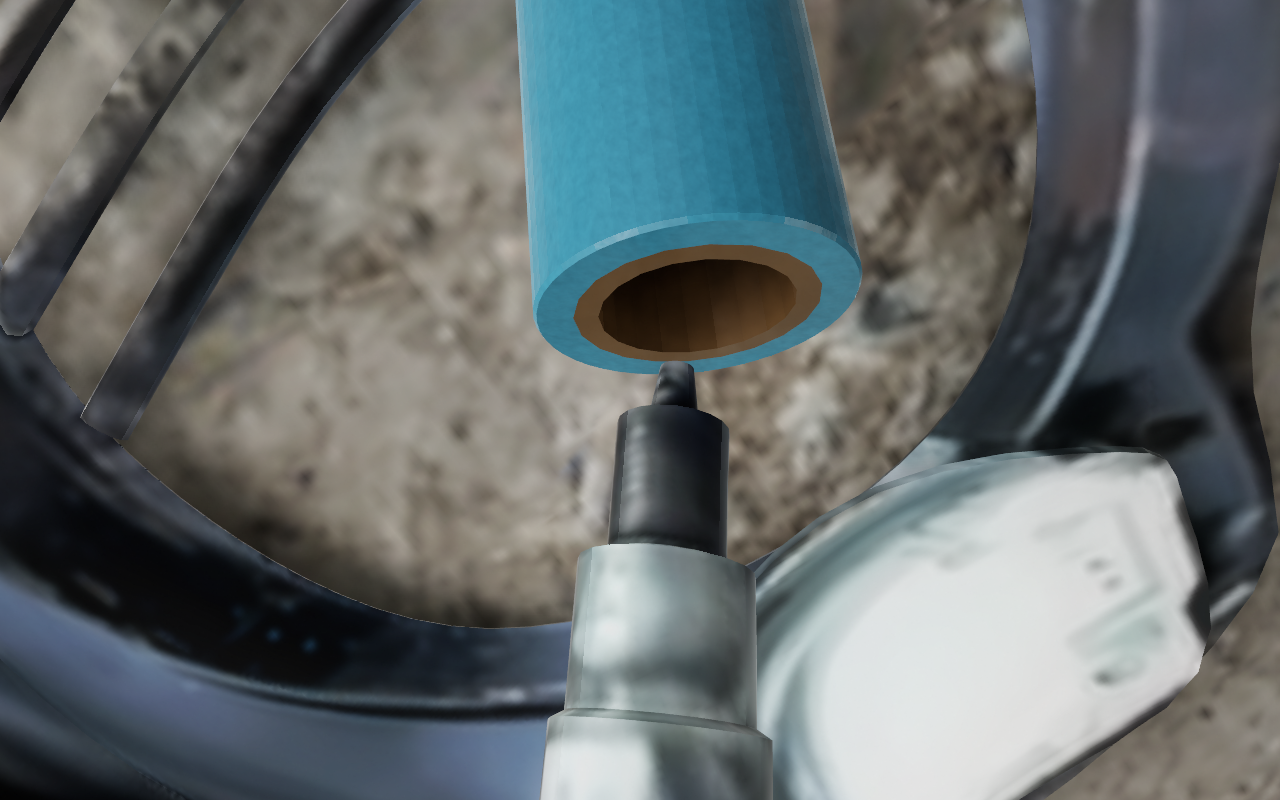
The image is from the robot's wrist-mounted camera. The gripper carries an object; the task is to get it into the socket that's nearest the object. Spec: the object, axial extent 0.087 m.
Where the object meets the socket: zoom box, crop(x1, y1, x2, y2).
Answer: crop(460, 30, 1230, 800)
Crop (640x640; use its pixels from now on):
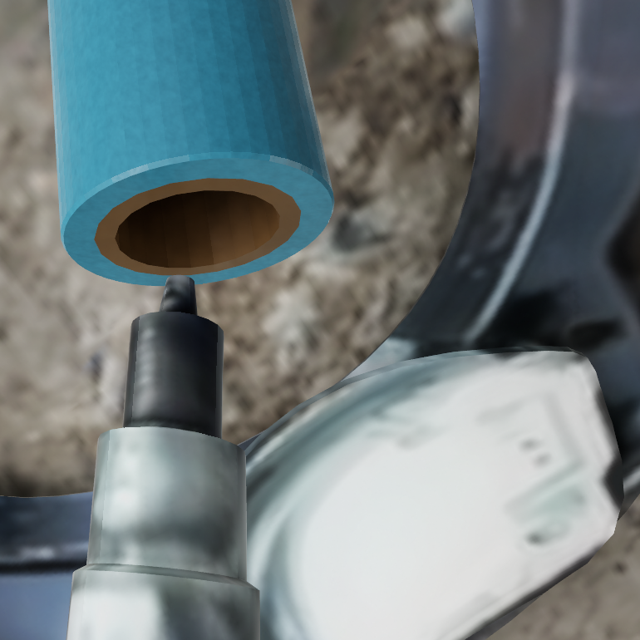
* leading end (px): (180, 281)
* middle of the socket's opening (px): (197, 233)
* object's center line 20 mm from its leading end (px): (174, 421)
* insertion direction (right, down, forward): [-0.10, -0.93, 0.36]
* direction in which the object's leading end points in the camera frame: [0.06, -0.90, 0.43]
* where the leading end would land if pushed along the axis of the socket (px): (175, 245)
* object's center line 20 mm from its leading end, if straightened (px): (197, 423)

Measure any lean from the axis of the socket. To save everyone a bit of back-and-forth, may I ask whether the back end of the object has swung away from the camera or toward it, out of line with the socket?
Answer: Toward

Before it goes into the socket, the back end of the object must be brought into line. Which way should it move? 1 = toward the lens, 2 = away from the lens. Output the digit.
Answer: 2

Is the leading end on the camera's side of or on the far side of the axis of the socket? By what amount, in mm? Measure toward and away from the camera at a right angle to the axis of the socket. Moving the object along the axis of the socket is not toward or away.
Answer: 3 mm to the far side

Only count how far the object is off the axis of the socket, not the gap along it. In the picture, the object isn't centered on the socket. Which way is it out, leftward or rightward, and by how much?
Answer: Leftward, 3 mm

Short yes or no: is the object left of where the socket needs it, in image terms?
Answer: Yes

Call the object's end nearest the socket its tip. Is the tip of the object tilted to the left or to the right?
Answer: The tip is tilted to the right.

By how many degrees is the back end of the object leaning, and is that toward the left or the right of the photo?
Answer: 8°, toward the left.
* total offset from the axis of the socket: 4 mm
